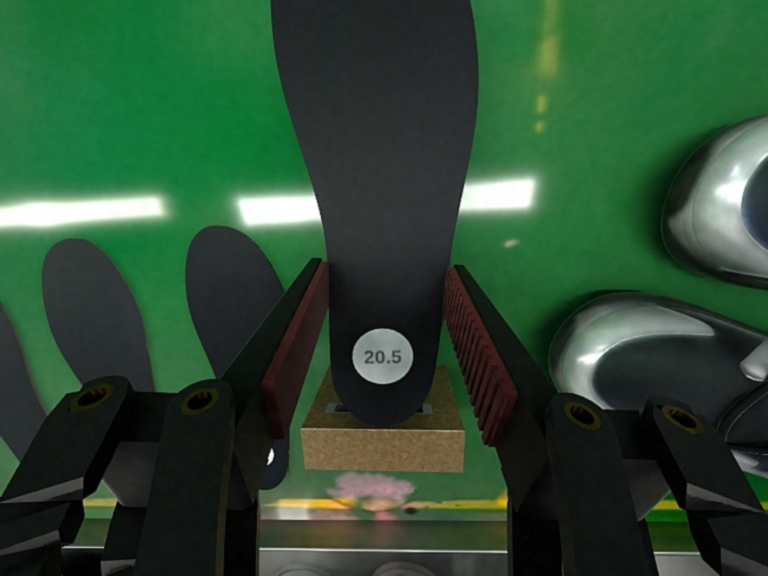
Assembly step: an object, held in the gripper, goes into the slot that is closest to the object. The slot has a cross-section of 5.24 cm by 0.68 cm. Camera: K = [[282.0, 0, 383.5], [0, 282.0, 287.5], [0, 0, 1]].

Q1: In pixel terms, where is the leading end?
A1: (384, 422)

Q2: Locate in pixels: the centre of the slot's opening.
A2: (378, 408)

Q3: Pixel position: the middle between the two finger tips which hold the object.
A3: (386, 283)

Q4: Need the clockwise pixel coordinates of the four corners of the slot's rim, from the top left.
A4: (336, 404), (422, 404), (423, 412), (333, 411)

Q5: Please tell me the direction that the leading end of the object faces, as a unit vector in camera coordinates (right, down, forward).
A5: [0.04, 0.96, 0.27]

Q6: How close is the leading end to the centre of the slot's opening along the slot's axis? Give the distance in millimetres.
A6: 3.6 mm

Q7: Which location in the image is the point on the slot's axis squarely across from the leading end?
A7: (378, 403)

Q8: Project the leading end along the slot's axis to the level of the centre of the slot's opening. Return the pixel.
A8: (384, 427)

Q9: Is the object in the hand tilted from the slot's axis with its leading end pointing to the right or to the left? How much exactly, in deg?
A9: 1 deg right

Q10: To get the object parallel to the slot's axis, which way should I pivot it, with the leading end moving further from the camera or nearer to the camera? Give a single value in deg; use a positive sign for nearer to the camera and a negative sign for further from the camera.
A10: 0

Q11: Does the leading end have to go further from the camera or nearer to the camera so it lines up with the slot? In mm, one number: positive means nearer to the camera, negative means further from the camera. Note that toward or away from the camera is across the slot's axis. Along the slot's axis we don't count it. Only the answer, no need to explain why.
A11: -15.7

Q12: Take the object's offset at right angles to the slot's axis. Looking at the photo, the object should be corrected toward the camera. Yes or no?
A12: No

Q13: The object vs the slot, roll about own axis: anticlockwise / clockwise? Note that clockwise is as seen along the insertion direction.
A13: anticlockwise

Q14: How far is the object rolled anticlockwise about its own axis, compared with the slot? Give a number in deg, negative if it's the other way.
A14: 3
